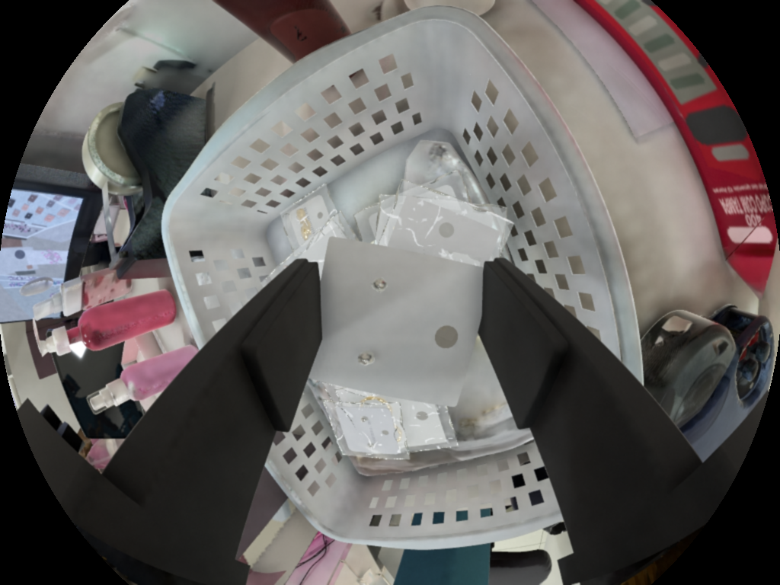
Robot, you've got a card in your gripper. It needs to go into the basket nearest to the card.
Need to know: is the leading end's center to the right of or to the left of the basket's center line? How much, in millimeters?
right, 13.5 mm

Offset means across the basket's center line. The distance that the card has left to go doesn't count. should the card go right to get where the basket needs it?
no

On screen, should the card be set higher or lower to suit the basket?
lower

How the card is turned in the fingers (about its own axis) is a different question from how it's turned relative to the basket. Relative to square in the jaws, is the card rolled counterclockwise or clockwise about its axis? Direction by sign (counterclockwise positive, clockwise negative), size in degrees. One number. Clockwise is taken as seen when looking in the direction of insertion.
-12

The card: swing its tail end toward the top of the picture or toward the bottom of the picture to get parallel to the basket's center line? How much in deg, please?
down, 5°

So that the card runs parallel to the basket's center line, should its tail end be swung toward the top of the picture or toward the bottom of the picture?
down

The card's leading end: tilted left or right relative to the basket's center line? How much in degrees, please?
left, 13°

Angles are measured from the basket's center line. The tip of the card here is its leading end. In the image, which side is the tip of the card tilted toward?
Left
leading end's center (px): (396, 326)
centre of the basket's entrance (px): (367, 365)
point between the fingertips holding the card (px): (401, 295)
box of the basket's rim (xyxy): [167, 13, 618, 534]
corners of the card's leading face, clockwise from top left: (329, 236), (491, 269), (455, 406), (307, 376)
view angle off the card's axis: 12°
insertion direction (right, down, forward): [0.26, -0.16, 0.95]
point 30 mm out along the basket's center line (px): (330, 408)
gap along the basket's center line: 12.0 mm
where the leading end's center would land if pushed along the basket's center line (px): (404, 316)
